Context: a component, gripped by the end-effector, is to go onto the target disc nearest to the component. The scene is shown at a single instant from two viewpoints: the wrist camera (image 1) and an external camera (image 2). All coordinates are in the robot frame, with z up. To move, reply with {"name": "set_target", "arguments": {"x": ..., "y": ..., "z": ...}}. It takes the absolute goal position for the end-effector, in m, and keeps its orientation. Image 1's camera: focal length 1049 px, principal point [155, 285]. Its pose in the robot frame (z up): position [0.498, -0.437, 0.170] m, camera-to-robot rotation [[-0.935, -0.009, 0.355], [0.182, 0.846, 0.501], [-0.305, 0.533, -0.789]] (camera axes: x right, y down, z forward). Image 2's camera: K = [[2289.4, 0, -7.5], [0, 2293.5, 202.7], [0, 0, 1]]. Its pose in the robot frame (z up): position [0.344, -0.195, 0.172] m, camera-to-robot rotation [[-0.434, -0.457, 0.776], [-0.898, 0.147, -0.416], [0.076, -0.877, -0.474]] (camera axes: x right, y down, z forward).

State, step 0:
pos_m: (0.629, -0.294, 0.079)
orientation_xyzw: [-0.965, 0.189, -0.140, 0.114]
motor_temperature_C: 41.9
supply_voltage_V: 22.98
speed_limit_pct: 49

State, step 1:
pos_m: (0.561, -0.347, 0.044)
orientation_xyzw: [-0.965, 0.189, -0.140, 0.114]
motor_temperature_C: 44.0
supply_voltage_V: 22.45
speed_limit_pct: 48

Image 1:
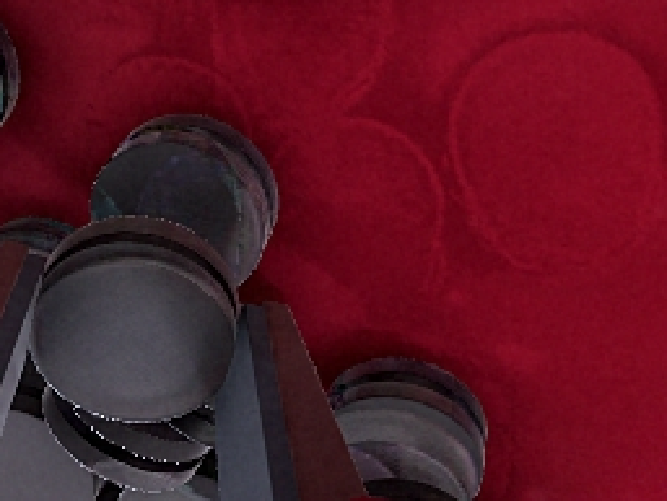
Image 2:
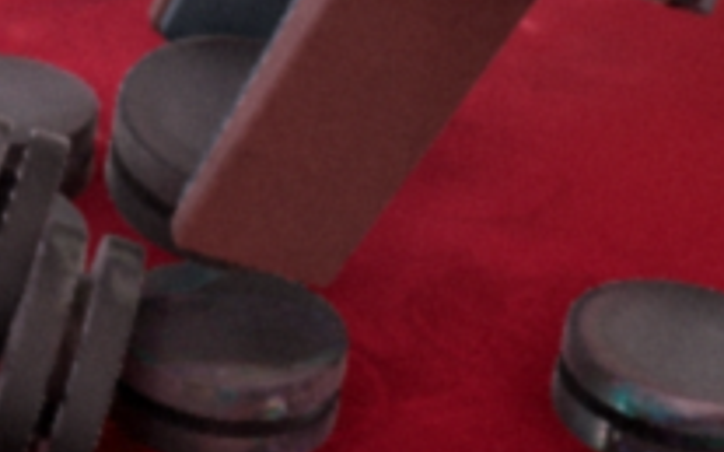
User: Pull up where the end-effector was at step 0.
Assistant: (0.629, -0.294, 0.079)
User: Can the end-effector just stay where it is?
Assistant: {"name": "set_target", "arguments": {"x": 0.561, "y": -0.347, "z": 0.044}}
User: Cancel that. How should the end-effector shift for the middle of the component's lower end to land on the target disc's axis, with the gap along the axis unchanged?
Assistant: {"name": "set_target", "arguments": {"x": 0.561, "y": -0.349, "z": 0.044}}
